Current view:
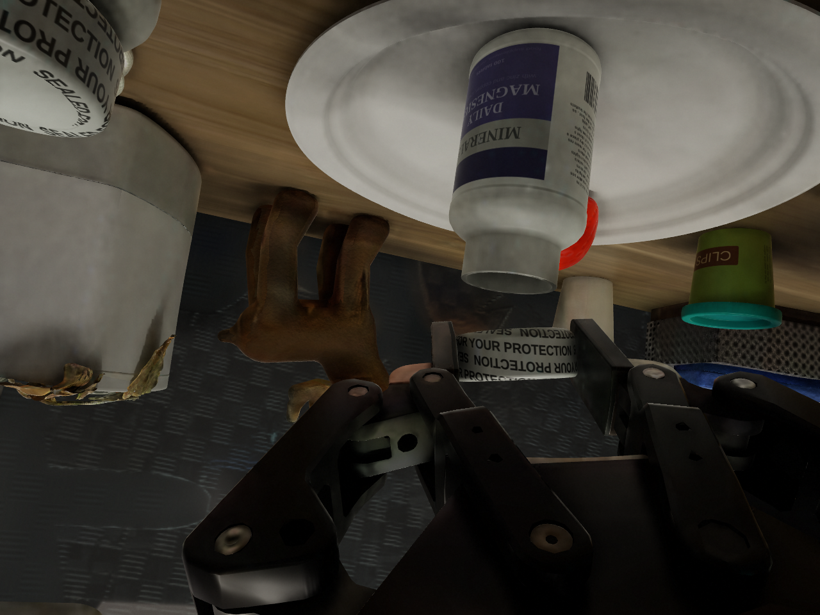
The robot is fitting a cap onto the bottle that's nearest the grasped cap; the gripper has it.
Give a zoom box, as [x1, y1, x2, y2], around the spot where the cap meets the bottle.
[380, 180, 610, 410]
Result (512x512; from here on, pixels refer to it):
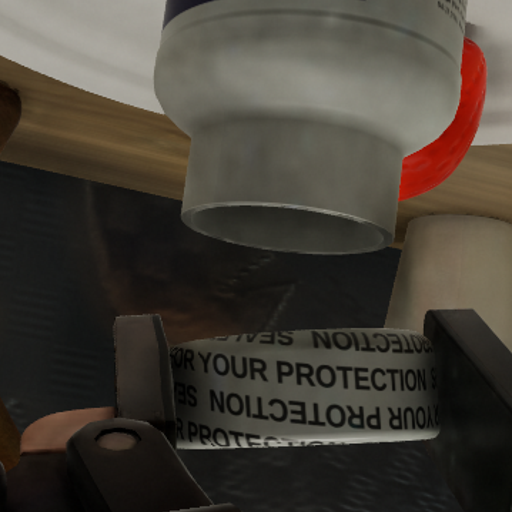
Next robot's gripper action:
Tilt the cap's back end 11° to the left and 2° toward the viewer, pivoting on its leading end. Move the cap 3.2 mm to the left. Then push it straight on.
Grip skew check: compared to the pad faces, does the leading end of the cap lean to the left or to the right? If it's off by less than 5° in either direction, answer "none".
none
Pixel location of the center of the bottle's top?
(285, 231)
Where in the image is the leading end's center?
(293, 341)
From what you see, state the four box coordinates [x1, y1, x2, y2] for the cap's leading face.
[163, 326, 428, 352]
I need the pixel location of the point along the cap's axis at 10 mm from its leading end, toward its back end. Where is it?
(298, 408)
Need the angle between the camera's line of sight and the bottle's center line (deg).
77
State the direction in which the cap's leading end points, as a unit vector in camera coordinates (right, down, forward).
[-0.04, -0.99, 0.14]
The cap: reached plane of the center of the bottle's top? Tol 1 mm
No
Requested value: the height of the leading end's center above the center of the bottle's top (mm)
16.5
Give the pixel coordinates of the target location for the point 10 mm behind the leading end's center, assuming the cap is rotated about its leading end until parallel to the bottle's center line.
(285, 407)
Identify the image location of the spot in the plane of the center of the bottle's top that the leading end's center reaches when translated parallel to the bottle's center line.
(306, 234)
